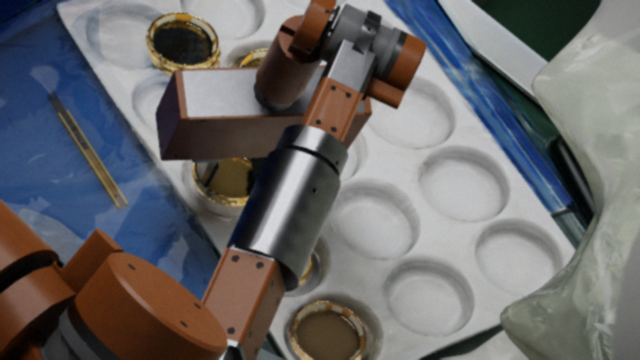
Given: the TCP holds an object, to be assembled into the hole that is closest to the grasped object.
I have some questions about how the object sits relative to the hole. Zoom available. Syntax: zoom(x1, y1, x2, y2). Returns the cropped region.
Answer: zoom(150, 100, 360, 310)
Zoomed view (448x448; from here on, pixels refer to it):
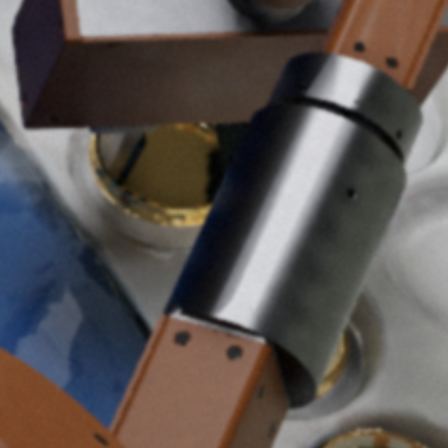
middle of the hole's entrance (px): (168, 163)
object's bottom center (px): (168, 167)
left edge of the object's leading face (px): (91, 146)
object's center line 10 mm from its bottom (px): (172, 151)
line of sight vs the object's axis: 42.6°
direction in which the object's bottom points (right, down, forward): [-0.18, 0.66, 0.73]
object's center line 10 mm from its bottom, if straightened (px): (173, 152)
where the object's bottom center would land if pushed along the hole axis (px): (163, 183)
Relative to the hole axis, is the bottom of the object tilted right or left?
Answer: right
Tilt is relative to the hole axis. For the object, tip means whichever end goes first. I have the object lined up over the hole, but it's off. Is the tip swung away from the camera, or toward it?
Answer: Toward the camera.
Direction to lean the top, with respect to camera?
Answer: Toward the camera.
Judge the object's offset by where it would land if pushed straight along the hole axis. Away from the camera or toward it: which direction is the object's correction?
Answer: Away from the camera.
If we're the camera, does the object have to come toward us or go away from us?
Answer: away from us
